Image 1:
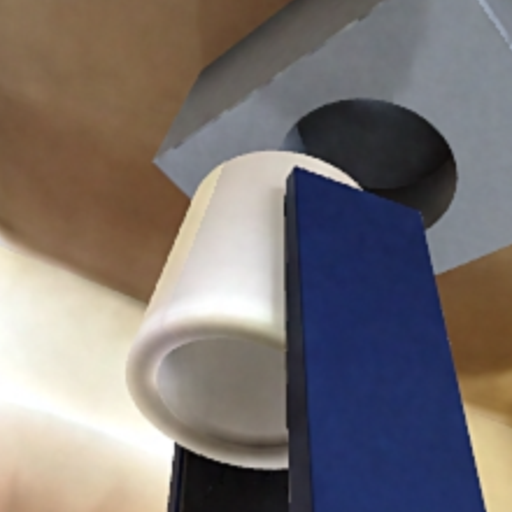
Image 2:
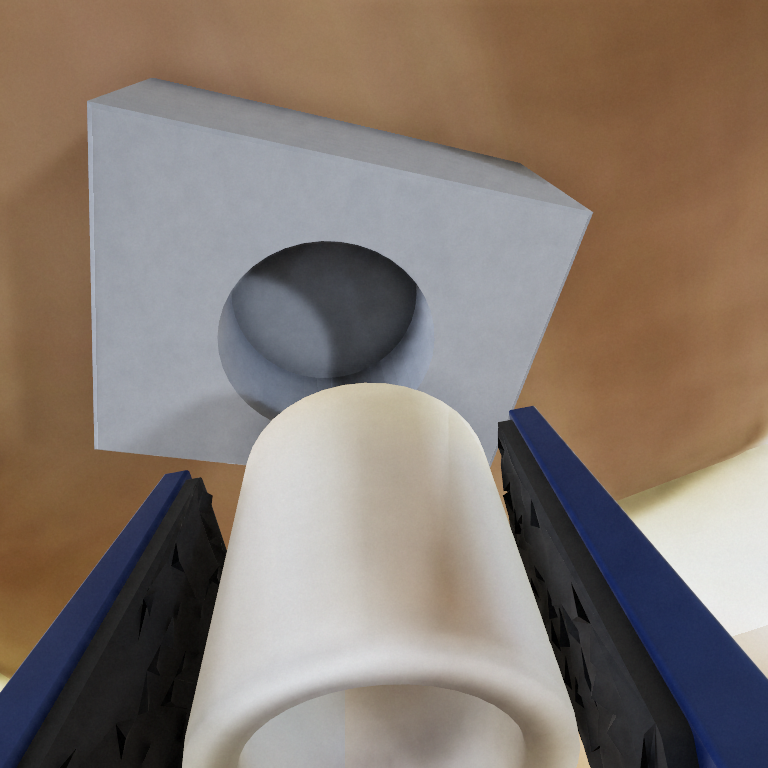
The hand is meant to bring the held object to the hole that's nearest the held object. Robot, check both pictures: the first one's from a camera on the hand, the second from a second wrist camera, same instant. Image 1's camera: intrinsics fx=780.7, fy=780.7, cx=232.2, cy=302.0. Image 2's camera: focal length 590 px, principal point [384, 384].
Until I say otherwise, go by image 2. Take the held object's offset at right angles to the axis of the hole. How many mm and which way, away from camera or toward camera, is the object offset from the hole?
14 mm away from the camera.
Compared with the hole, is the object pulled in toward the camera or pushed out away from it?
Pushed out
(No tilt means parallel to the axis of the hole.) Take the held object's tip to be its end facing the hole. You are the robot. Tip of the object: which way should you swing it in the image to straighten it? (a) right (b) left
b
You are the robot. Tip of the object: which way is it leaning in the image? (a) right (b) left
a
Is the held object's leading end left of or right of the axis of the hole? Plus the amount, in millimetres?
right, 5 mm
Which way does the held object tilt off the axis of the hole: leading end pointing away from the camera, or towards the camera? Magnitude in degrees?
away, 1°
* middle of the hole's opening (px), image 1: [364, 177]
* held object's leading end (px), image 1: [284, 230]
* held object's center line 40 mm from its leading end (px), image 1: [246, 367]
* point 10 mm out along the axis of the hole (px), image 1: [358, 203]
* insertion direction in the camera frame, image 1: [0.25, -0.71, 0.66]
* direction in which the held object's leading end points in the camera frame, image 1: [0.22, -0.70, 0.69]
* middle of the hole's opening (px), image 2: [328, 346]
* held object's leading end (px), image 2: [367, 483]
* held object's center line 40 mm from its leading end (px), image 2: [380, 706]
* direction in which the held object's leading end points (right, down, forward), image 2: [-0.06, -0.51, 0.86]
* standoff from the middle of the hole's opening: 27 mm
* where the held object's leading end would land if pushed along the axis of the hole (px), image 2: [357, 401]
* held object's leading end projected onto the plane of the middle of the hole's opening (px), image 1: [307, 158]
